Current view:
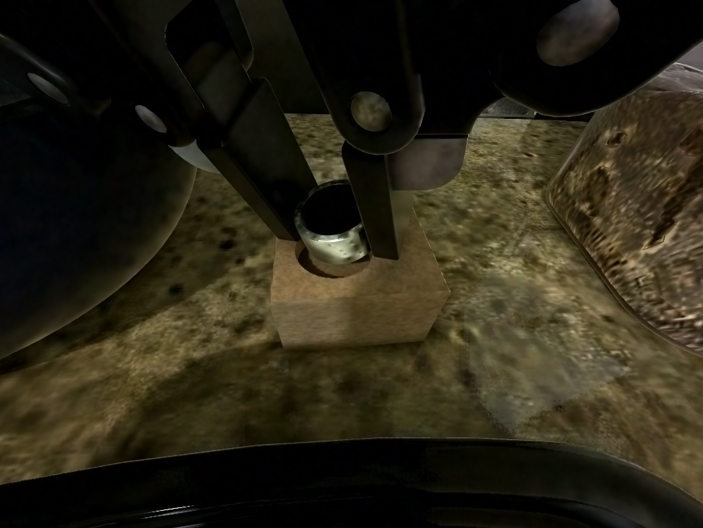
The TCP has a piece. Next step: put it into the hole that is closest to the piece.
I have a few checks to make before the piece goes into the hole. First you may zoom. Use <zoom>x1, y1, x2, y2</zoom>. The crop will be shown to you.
<zoom>230, 130, 410, 310</zoom>
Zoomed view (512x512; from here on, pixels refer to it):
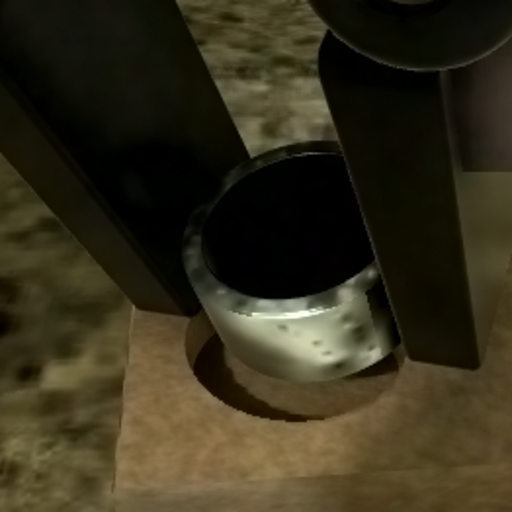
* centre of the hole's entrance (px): (296, 335)
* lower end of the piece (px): (321, 292)
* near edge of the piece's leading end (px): (324, 382)
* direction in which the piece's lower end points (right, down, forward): [0.19, 0.55, 0.82]
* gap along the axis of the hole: 4.6 mm
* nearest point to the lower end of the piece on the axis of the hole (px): (297, 304)
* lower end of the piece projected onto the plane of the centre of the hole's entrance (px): (320, 322)
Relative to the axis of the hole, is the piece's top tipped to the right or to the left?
left
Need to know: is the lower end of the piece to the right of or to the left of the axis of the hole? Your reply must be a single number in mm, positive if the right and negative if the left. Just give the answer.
2.6
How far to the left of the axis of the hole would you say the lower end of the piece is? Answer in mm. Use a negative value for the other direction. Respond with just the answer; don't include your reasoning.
-2.6
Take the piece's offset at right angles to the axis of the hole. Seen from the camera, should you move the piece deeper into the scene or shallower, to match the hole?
Shallower
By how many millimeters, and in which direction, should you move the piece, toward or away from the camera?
2.2 mm toward the camera
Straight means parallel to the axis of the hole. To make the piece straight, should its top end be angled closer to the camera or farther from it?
It should be angled farther from the camera.
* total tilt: 16°
